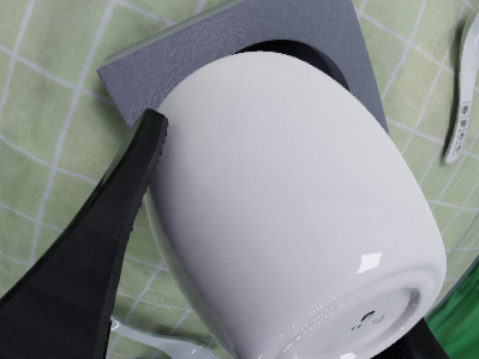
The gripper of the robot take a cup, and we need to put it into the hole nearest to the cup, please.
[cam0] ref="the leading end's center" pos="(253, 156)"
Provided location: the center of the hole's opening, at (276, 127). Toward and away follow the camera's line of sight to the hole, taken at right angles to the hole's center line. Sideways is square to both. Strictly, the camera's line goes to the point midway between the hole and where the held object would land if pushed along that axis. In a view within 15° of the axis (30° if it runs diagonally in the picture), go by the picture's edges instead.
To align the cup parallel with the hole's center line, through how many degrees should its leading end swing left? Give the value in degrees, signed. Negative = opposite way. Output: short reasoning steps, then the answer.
Leading end at (253, 156)
50 mm back along its center line: (310, 252)
If it were straight, that would be at (303, 254)
The difference has a component of 6.7 px right
At about 4.3 px/mm, that's 6.7 / 4.3 = 1.6 mm
Its back end leans asin(1.6 / 50) = 2° that way, so its leading end points left
Final answer: -2
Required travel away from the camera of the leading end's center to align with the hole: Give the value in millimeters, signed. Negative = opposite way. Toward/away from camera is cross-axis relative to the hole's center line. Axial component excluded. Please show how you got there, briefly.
Leading end at (253, 156), hole at (276, 127)
Gap along the axis ≈ 25.5 mm
Pushed straight in, it lands at (238, 128)
Its miss has a component of 19.5 px closer to the camera
Scale that way ≈ 2.01 px/mm
Offset = 19.5 / 2.01 = 9.7 mm
Final answer: +9.7
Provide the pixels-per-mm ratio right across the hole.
2.3
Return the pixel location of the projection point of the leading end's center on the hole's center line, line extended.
(297, 154)
